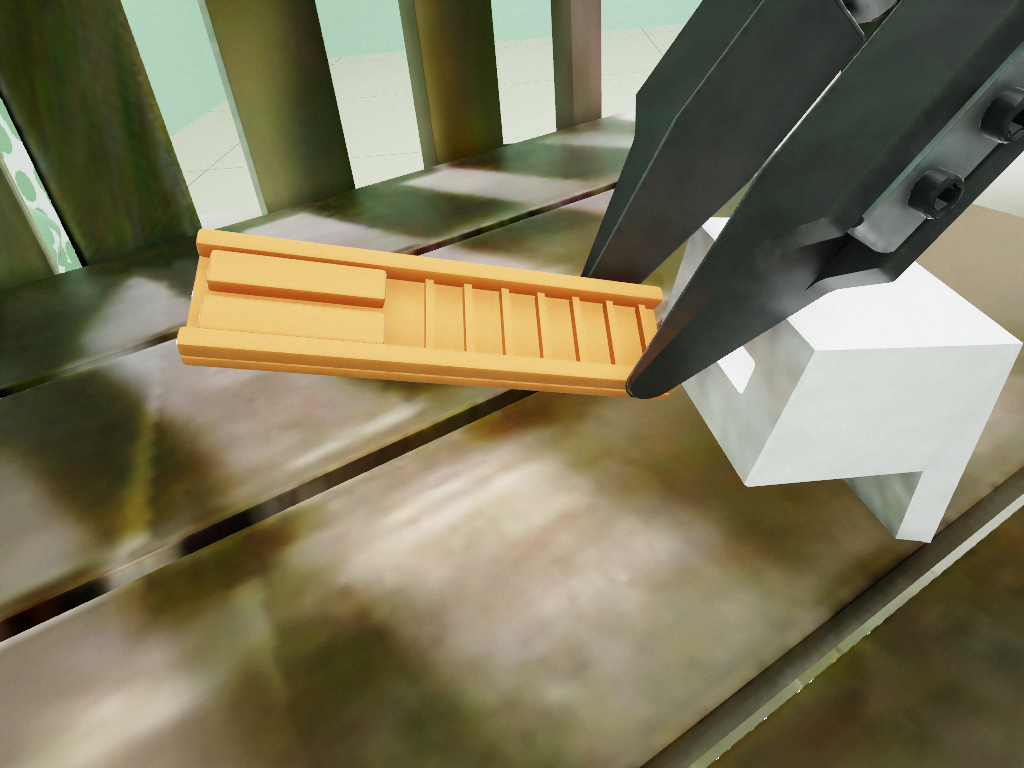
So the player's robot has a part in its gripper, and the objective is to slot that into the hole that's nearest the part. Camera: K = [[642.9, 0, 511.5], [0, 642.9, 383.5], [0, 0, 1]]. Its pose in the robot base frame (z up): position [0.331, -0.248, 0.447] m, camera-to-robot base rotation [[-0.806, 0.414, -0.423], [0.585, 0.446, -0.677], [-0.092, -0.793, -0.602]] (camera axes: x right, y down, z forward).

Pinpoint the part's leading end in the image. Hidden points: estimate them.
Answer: x=663, y=342
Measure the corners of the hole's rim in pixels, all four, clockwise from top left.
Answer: x=702, y=295, x=756, y=363, x=741, y=395, x=691, y=325
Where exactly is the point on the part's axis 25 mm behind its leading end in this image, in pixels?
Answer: x=520, y=328
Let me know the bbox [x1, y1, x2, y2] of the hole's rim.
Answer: [691, 295, 756, 395]
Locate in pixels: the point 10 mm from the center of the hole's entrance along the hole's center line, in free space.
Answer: x=667, y=344
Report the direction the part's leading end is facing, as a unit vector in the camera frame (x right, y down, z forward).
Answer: [0.96, 0.07, 0.28]
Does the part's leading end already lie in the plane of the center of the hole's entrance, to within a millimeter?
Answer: No
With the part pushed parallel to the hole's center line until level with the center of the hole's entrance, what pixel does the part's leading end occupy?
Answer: x=720, y=341
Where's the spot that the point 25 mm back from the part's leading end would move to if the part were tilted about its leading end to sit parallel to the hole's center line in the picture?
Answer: x=518, y=347
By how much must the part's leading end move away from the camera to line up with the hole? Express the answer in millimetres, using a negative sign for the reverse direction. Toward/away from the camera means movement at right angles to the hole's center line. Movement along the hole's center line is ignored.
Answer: -0.2
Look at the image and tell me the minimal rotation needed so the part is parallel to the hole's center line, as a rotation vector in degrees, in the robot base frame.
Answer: [2, 6, 2]
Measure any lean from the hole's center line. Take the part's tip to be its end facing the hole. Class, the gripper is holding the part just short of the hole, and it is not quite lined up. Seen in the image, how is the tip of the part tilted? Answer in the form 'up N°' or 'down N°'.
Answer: down 7°
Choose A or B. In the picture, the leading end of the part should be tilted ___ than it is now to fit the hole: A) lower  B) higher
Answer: B
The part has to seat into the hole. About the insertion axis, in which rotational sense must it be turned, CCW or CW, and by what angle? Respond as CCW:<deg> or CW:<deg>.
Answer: CCW:23
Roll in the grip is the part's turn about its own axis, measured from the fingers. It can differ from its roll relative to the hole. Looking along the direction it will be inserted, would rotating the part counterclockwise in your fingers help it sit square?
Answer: Yes
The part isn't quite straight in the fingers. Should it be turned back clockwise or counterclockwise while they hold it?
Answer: It should be turned back counterclockwise, 25 degrees.
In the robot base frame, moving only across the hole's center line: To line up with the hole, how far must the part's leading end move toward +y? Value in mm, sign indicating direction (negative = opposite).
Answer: 0.3
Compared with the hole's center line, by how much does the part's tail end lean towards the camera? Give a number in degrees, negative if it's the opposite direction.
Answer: 2
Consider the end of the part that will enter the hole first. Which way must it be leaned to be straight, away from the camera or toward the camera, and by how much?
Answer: Toward the camera, 2°
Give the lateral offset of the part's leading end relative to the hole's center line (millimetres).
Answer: 0.4
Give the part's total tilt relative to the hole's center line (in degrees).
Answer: 7
